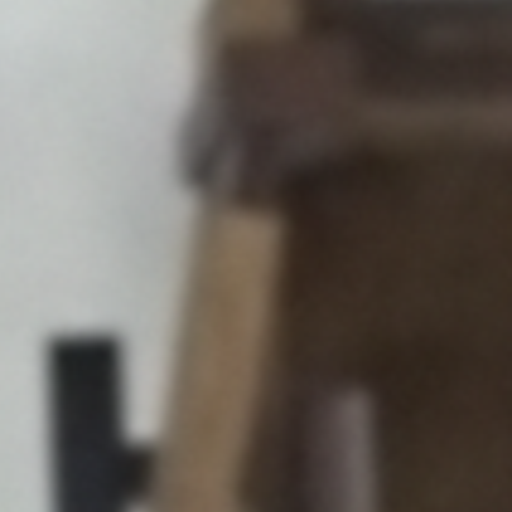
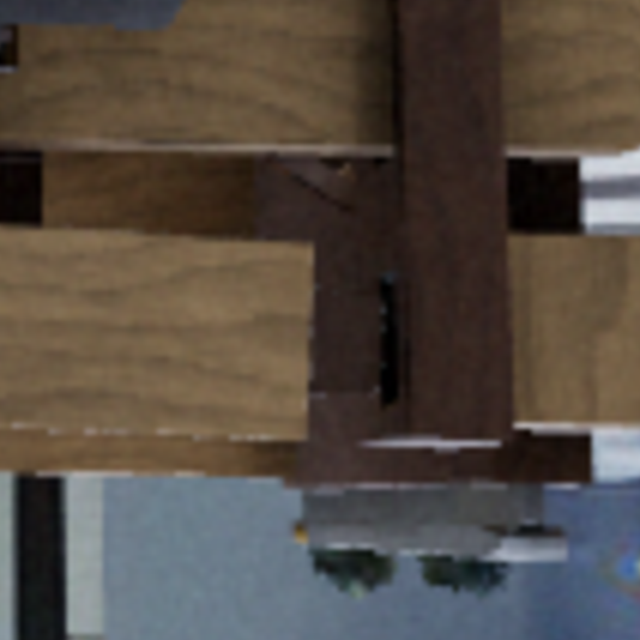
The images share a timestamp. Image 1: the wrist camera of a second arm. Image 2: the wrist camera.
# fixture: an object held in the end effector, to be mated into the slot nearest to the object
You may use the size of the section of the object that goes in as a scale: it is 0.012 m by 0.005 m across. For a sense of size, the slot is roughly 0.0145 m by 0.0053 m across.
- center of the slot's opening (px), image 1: (264, 130)
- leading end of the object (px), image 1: (249, 145)
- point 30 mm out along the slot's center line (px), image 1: (275, 337)
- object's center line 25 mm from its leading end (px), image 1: (221, 315)
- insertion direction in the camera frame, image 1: [-0.05, -0.99, -0.09]
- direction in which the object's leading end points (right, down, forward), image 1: [0.17, -0.98, -0.08]
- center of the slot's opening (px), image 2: (387, 340)
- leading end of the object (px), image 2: (376, 344)
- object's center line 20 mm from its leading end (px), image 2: (212, 336)
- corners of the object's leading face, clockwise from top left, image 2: (368, 295), (387, 295), (383, 395), (364, 393)
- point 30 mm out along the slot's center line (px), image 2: (128, 334)
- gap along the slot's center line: 2.1 mm
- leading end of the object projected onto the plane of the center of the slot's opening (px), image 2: (394, 345)
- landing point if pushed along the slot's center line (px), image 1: (248, 130)
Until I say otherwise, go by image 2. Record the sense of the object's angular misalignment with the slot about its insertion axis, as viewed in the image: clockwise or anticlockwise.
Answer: clockwise
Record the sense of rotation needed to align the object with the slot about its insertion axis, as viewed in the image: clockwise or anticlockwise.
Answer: anticlockwise
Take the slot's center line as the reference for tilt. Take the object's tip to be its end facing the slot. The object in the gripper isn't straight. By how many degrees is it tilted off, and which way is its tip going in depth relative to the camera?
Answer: 12.3°, tip away from the camera
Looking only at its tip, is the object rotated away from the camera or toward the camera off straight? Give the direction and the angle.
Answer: Away from the camera, 12.3°
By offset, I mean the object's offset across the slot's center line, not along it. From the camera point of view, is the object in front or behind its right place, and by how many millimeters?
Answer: In front, 2.5 mm
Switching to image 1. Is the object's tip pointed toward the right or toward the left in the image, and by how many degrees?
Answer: Toward the right, 12.4°
